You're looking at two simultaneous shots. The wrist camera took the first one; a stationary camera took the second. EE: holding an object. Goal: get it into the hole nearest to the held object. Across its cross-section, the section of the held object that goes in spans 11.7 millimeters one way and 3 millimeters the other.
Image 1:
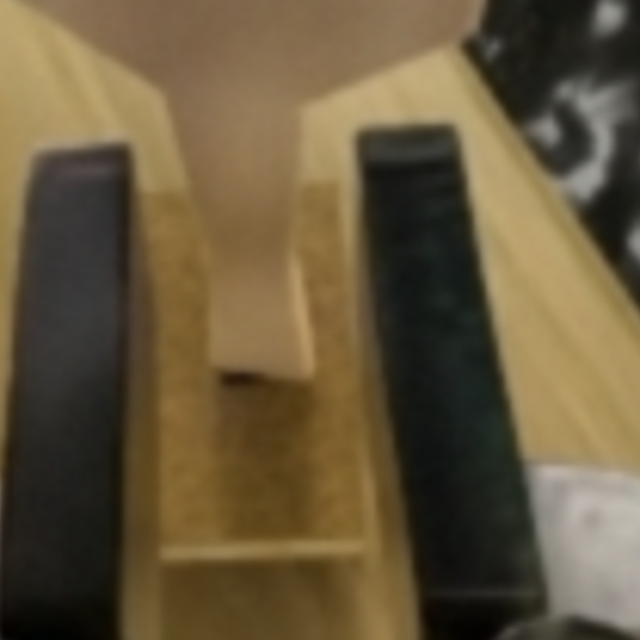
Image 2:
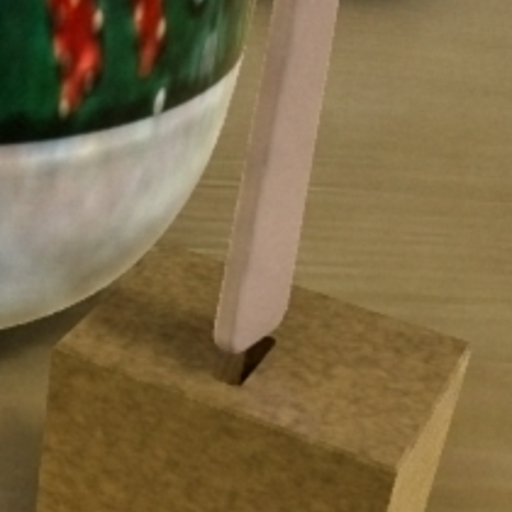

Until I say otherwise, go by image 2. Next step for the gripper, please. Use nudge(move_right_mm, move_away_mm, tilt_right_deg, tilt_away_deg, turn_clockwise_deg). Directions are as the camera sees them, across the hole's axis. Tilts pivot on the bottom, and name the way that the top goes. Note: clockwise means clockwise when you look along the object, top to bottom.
nudge(0.1, 0.0, 1, 1, -12)

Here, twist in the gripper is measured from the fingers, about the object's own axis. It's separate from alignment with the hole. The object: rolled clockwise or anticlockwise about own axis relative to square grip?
clockwise

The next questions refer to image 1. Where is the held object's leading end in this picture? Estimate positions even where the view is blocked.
[263, 363]

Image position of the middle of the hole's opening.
[263, 365]

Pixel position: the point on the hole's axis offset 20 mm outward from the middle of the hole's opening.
[256, 336]

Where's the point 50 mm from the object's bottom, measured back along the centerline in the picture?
[254, 275]

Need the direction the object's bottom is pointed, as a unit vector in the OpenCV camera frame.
[0.11, 0.30, 0.95]

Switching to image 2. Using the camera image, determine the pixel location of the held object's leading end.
[247, 338]

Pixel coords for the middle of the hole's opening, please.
[245, 358]

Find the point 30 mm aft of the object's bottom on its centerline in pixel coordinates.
[290, 96]

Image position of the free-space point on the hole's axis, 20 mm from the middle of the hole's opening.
[274, 204]

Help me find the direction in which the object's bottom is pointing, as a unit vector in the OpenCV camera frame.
[-0.07, 0.81, 0.58]

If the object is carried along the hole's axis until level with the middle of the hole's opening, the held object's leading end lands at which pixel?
[244, 358]

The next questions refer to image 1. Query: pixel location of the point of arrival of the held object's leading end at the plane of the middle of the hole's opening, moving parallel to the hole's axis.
[263, 366]
